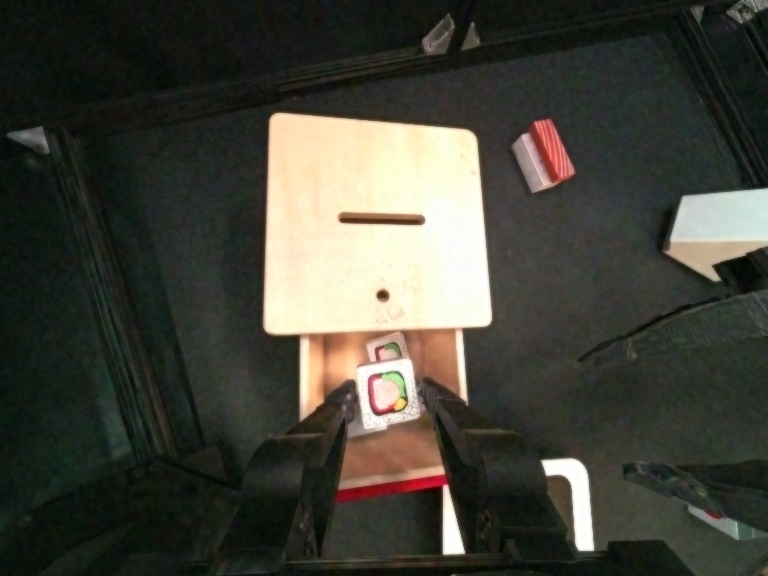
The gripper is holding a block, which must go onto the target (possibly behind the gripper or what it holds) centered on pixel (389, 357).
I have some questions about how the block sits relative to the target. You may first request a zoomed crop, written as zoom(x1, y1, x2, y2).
zoom(320, 300, 450, 430)
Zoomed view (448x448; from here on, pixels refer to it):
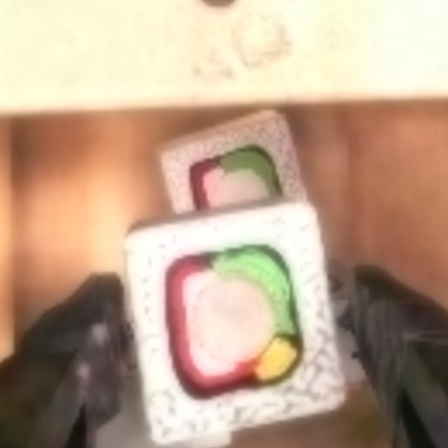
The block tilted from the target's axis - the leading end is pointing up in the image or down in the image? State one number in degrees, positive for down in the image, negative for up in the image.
6.6
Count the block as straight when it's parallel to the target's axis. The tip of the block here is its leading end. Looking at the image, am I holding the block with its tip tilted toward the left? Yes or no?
No
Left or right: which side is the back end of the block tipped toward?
Left
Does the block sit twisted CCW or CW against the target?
It sits twisted 8.5° CW.
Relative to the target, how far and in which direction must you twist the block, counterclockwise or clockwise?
Twist it 8.5° counterclockwise.
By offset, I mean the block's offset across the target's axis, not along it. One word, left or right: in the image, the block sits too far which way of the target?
left
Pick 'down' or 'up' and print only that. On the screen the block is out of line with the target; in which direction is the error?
down
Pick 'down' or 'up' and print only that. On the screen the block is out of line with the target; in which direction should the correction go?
up
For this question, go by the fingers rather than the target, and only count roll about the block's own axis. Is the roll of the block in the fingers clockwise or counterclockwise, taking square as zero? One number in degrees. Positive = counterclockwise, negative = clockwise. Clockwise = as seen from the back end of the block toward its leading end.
6.4
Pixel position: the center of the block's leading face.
(225, 298)
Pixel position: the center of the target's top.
(241, 198)
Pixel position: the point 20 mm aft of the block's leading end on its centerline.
(233, 315)
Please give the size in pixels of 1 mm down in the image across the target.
3.7
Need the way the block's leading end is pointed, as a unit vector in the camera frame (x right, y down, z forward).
[-0.07, 0.24, 0.97]
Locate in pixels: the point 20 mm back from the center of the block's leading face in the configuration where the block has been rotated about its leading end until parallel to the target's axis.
(241, 328)
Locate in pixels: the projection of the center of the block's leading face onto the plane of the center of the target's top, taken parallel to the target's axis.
(198, 246)
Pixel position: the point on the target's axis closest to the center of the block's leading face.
(278, 235)
